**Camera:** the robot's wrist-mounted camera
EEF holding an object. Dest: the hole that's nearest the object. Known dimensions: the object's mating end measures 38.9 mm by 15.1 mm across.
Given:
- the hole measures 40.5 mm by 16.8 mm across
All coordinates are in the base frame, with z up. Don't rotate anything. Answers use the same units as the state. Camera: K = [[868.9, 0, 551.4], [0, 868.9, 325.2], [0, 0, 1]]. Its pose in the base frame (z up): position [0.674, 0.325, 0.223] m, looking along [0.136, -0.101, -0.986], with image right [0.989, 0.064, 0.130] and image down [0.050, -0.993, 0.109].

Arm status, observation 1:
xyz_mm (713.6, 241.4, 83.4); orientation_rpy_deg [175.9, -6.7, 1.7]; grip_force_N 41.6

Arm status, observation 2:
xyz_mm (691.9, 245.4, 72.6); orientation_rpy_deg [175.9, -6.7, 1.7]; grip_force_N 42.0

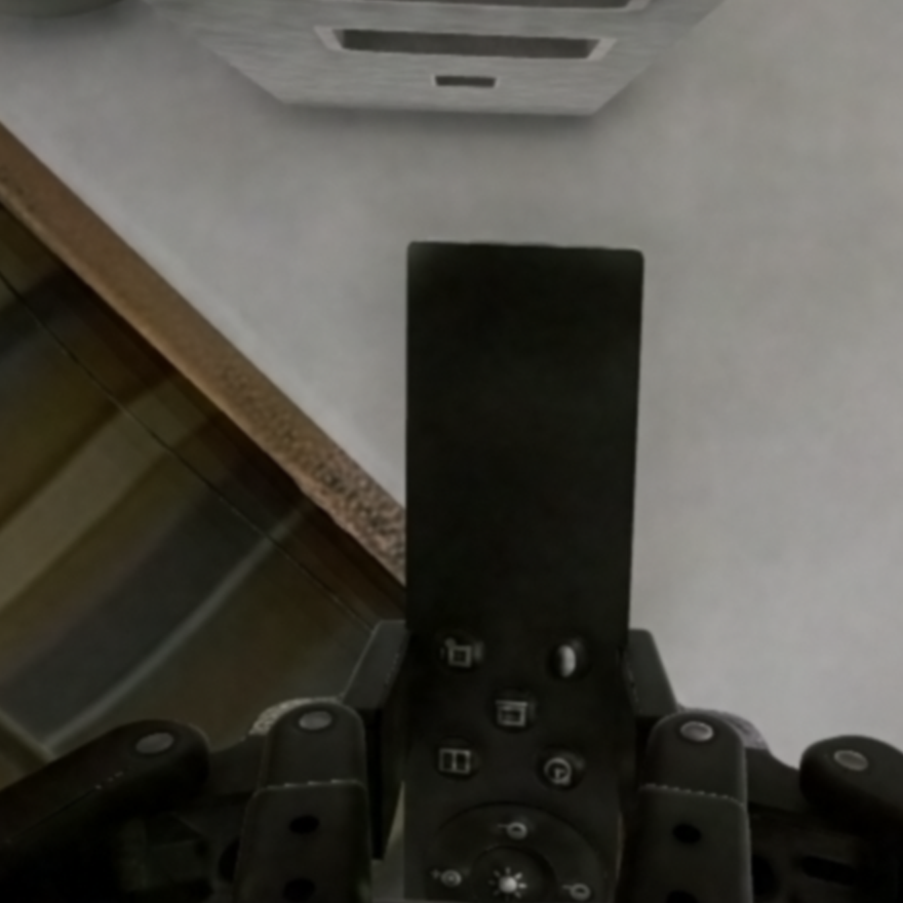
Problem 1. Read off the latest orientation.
[175.9, -6.7, 1.7]
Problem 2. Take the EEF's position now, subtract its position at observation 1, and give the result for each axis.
(-21.7, 4.0, -10.8)
